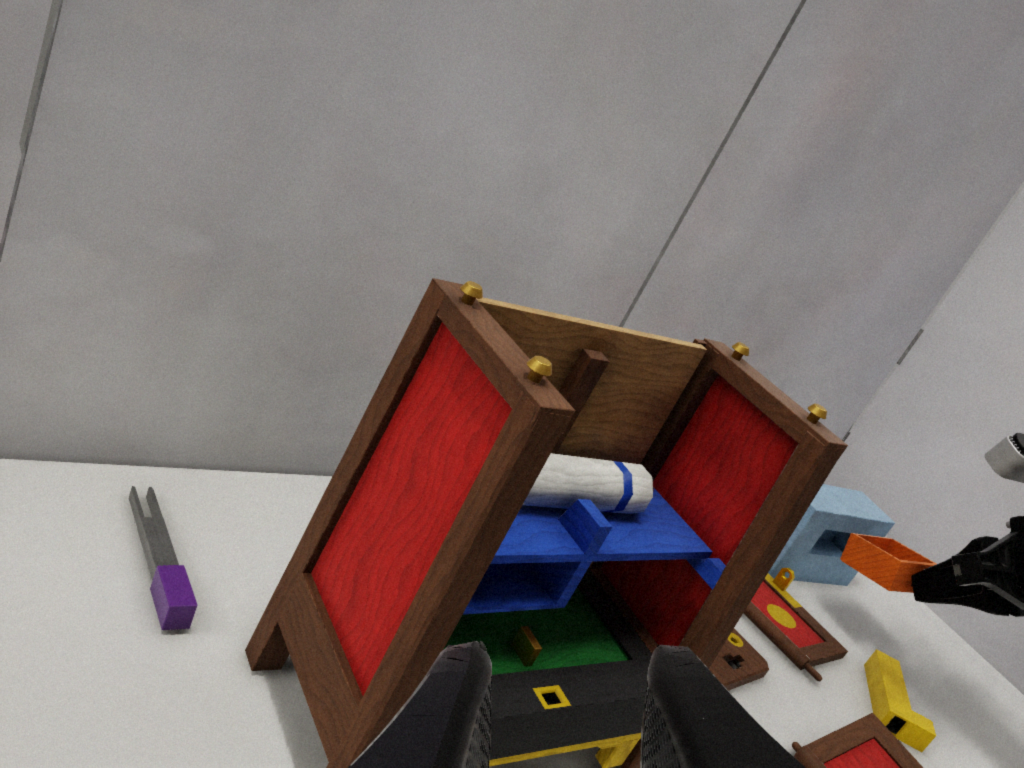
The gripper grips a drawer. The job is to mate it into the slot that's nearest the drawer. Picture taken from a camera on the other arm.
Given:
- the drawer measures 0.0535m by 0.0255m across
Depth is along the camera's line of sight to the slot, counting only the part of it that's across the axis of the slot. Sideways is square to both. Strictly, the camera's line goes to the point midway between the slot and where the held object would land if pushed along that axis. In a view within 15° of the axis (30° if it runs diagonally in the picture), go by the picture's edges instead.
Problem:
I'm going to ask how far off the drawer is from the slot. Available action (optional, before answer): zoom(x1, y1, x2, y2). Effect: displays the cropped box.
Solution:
zoom(740, 460, 920, 640)
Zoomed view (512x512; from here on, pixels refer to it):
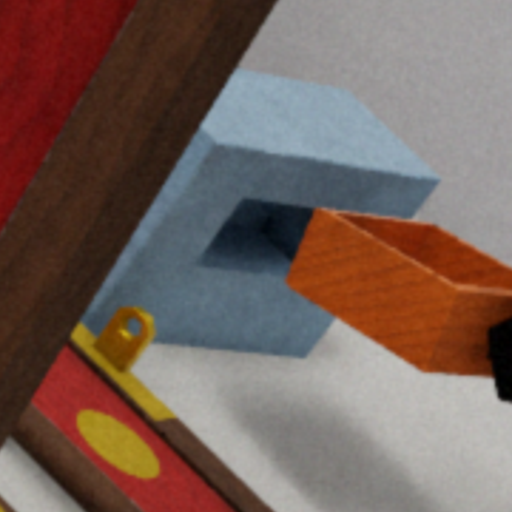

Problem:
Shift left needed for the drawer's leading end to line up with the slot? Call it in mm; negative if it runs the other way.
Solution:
14.7

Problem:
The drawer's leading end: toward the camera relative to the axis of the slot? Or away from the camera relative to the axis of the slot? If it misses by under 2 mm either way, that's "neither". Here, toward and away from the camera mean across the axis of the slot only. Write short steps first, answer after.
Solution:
Leading end at [355, 250], slot at [276, 240]
Gap along the axis ≈ 24.6 mm
Pushed straight in, it lands at [301, 196]
Its miss has a component of 16.5 px toward the camera
Scale that way ≈ 1.74 px/mm
Offset = 16.5 / 1.74 = 9.5 mm
Answer: toward

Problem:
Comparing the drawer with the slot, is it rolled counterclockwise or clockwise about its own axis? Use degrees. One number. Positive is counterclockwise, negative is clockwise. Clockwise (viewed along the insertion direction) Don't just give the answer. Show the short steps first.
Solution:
Across its leading end, its midline runs from [340, 288] to [371, 213]
Matched to the slot, that would run from [339, 288] to [372, 213]
So it's rolled about 1° counterclockwise
Answer: 1

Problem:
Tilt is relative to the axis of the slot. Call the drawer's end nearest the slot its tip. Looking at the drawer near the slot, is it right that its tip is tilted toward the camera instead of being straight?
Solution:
No

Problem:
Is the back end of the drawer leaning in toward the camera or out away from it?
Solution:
toward

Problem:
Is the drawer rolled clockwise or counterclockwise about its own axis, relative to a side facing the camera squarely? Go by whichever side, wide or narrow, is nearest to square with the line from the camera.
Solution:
counterclockwise

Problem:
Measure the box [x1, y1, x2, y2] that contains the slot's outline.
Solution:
[193, 197, 357, 280]

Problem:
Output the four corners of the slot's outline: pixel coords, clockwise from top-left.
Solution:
[242, 197], [357, 215], [308, 280], [193, 265]

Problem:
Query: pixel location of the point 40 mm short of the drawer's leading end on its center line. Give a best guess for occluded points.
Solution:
[466, 317]

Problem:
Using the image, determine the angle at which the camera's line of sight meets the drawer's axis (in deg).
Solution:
57°

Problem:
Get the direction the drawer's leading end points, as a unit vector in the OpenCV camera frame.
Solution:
[-0.45, -0.31, 0.84]

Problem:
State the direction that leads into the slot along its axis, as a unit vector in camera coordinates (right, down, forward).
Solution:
[-0.36, -0.53, 0.77]

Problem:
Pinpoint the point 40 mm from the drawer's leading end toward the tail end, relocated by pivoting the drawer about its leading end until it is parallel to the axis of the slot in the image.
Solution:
[449, 345]
